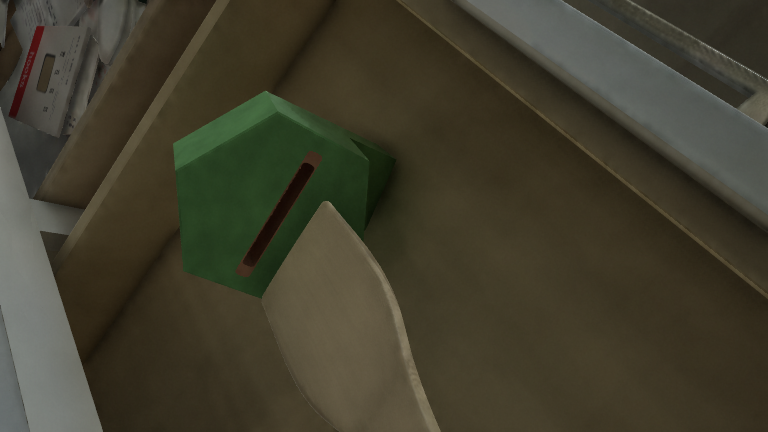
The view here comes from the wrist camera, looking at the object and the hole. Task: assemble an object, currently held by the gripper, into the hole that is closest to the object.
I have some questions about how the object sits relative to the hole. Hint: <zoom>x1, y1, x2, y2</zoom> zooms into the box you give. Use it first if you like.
<zoom>90, 100, 420, 430</zoom>
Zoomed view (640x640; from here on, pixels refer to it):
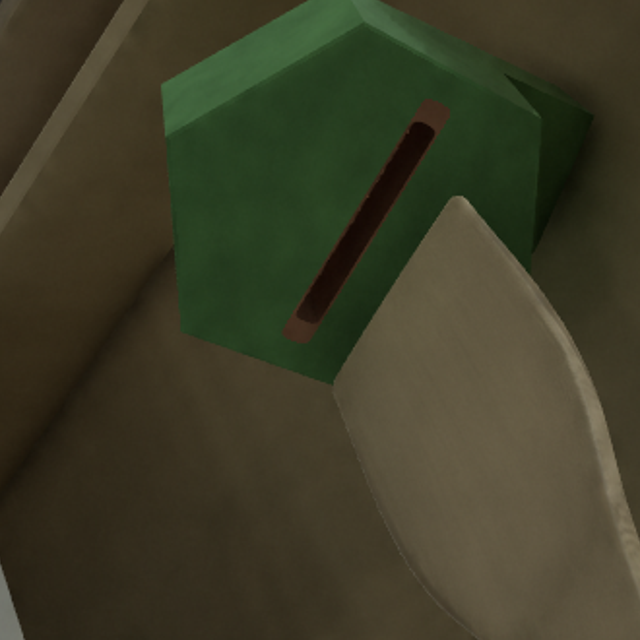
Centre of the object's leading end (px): (393, 290)
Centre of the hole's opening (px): (364, 225)
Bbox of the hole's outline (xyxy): [293, 118, 438, 325]
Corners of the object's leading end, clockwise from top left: (447, 196), (456, 200), (342, 380), (331, 377)
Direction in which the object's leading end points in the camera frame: [-0.43, -0.49, 0.76]
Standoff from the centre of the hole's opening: 30.4 mm
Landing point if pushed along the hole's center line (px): (370, 234)
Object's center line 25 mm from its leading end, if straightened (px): (415, 344)
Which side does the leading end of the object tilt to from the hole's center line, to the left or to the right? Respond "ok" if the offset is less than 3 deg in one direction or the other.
Left
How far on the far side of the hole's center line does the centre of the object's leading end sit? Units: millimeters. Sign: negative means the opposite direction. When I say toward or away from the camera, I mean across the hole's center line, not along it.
3.2
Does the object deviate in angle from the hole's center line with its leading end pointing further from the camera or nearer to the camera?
Nearer
